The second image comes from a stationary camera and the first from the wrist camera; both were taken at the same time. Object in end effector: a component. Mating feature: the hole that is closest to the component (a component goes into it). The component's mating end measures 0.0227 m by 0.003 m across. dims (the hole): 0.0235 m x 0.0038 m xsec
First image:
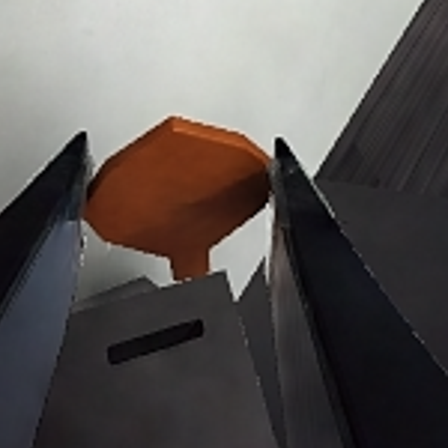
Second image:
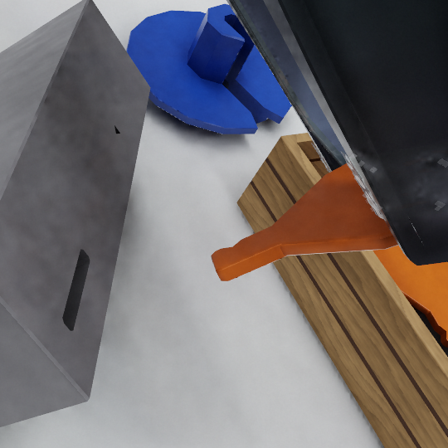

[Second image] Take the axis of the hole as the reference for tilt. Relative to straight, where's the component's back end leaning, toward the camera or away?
It's leaning away from the camera.

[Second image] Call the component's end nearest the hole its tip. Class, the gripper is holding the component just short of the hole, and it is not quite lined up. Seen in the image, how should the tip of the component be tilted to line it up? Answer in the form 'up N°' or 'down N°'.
up 3.2°

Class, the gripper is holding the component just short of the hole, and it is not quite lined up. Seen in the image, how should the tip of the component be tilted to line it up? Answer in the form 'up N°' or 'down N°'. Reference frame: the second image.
up 3.2°

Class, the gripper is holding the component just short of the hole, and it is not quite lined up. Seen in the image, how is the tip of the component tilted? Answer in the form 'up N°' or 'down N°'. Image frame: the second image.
down 3.2°

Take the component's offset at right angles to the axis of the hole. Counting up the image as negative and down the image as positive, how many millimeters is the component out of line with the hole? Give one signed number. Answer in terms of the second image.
+6.2 mm
